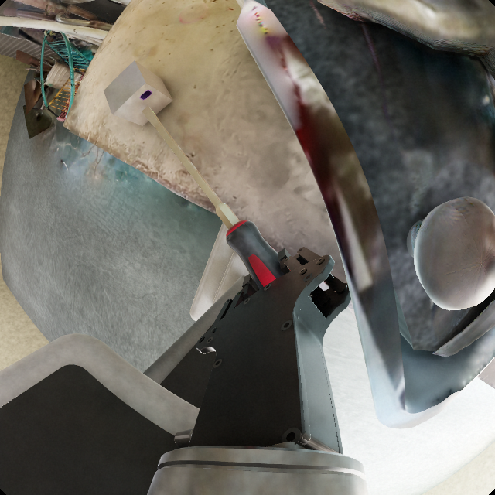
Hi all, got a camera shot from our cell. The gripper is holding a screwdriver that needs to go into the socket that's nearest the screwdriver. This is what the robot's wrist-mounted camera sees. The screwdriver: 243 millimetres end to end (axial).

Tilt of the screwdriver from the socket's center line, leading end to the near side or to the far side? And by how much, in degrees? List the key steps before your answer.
Leading end at (145, 108)
50 mm back along its center line: (171, 142)
If it were straight, that would be at (164, 148)
The difference has a component of 1.0 px to the near side
At about 0.55 px/mm, that's 1.0 / 0.55 = 1.8 mm
Its rear end leans asin(1.8 / 50) = 2° that way, so its leading end points to the far side
Final answer: far side, 2°
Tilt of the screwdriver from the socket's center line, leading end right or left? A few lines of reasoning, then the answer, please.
Leading end at (145, 108)
50 mm back along its center line: (171, 142)
If it were straight, that would be at (164, 148)
The difference has a component of 8.6 px right
At about 1.19 px/mm, that's 8.6 / 1.19 = 7.2 mm
Its rear end leans asin(7.2 / 50) = 8° that way, so its leading end points left
Final answer: left
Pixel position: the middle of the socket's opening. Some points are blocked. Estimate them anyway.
(145, 95)
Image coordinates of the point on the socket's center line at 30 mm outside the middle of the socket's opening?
(156, 116)
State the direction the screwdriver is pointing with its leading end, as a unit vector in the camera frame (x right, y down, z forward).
[-0.61, -0.80, -0.01]
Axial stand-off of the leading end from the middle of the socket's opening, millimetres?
14.4 mm
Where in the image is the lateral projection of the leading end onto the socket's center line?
(150, 104)
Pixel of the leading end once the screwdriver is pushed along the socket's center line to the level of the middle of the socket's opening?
(140, 98)
